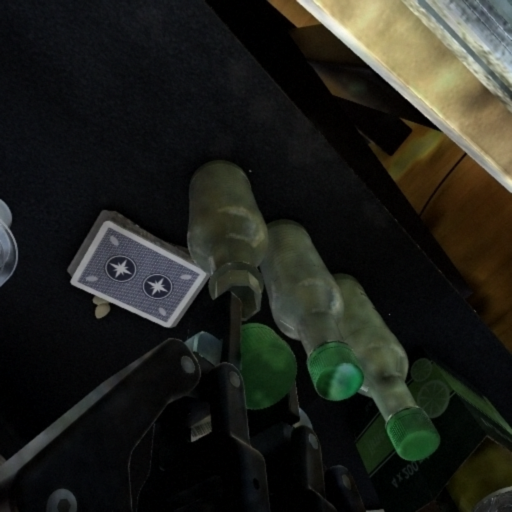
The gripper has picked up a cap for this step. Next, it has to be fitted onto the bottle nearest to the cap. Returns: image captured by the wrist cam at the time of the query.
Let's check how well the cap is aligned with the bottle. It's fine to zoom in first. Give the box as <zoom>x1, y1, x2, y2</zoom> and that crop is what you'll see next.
<zoom>160, 240, 330, 410</zoom>
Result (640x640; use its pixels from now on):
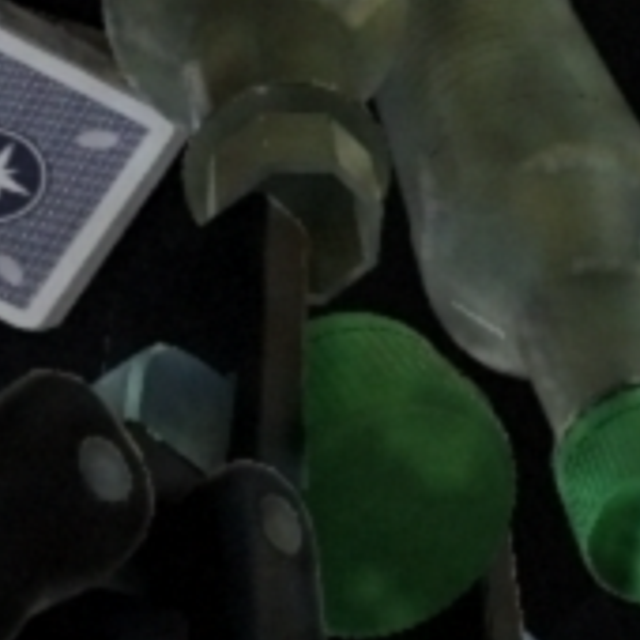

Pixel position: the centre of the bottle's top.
(297, 233)

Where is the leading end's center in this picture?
(331, 434)

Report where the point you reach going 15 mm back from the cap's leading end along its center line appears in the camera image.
(390, 514)

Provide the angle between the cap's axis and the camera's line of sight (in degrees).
36°

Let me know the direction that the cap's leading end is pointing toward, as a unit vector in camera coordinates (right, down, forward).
[-0.37, -0.28, 0.89]

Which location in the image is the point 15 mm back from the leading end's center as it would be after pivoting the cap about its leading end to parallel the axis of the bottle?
(350, 542)

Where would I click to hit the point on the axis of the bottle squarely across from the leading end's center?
(331, 435)

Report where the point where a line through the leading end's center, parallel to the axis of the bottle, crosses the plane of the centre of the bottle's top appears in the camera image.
(296, 233)

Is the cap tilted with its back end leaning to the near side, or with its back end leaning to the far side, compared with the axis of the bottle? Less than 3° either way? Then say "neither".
near side

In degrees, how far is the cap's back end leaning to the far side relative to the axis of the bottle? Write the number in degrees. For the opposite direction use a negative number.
-7

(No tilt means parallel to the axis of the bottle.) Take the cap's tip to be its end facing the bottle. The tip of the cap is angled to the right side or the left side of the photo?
It is angled to the left side.

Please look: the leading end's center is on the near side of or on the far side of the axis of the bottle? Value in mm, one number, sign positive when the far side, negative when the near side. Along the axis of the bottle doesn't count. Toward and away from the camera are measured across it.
0
